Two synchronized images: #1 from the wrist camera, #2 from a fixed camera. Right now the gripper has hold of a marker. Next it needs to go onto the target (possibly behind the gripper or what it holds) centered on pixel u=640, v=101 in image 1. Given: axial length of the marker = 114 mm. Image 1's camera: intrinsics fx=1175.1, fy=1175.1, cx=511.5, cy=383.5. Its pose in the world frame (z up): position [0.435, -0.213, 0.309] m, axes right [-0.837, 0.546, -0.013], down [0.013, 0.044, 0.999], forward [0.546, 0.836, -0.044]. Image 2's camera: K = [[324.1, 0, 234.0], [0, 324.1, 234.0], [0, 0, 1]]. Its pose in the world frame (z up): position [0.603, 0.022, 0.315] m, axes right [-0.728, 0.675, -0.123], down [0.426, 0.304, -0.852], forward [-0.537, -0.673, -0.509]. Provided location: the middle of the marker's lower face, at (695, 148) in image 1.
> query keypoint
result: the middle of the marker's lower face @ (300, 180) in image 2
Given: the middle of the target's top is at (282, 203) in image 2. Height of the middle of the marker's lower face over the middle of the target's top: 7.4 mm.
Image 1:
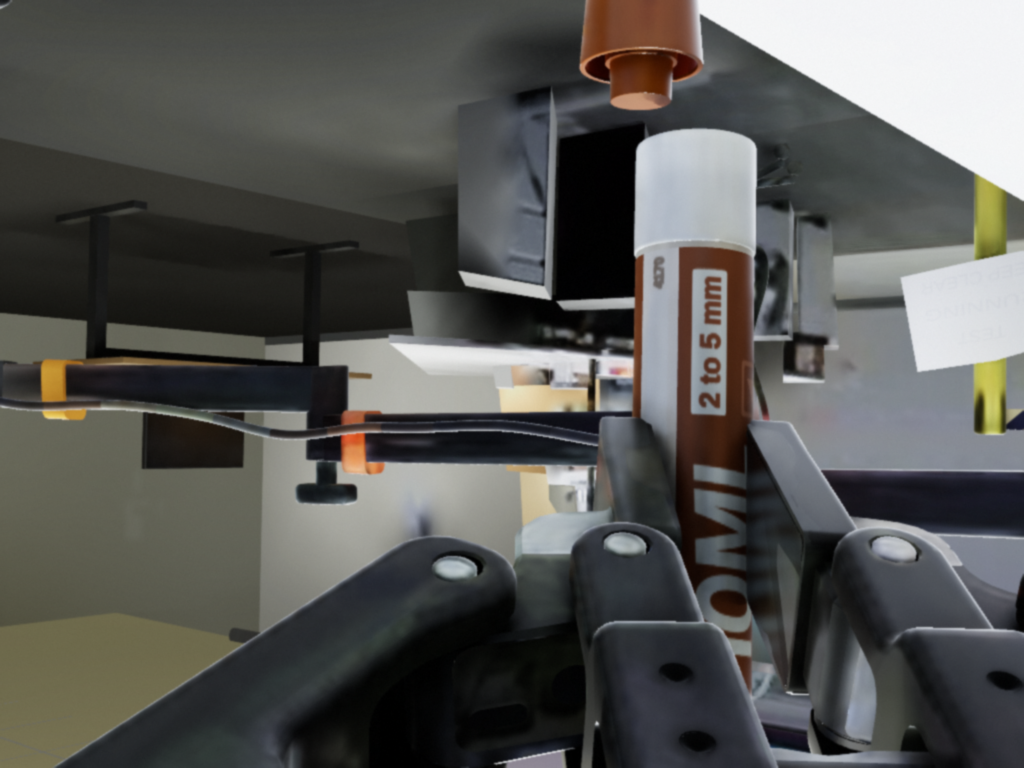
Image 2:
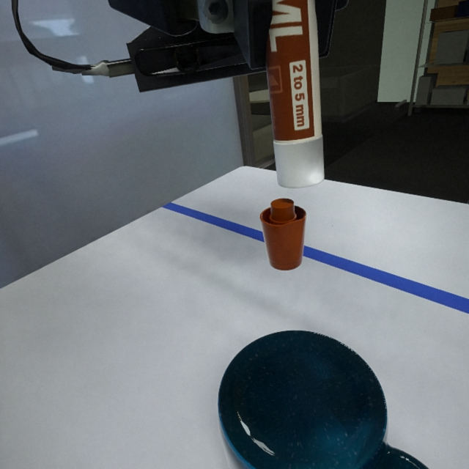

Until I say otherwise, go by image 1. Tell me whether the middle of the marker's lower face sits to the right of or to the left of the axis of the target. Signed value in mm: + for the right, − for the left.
+8.3
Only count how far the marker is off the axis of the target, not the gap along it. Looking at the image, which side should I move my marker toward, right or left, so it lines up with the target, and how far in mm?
Left, 8.3 mm
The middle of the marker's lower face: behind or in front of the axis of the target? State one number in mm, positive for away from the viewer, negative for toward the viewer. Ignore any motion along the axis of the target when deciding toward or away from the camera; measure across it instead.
-0.2
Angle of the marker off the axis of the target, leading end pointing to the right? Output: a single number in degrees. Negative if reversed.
0
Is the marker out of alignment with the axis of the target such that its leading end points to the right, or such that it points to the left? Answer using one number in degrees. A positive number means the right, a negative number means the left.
0
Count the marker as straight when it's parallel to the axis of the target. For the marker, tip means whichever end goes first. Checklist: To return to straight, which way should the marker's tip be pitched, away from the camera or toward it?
The tip should be pitched 6° toward the camera.
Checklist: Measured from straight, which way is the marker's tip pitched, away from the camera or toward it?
The tip is pitched 6° away from the camera.
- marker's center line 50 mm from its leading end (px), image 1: (691, 481)
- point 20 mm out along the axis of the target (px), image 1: (639, 232)
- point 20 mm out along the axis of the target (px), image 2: (279, 153)
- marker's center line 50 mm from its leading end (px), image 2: (289, 32)
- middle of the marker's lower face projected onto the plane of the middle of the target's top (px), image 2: (301, 198)
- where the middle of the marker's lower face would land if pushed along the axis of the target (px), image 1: (696, 100)
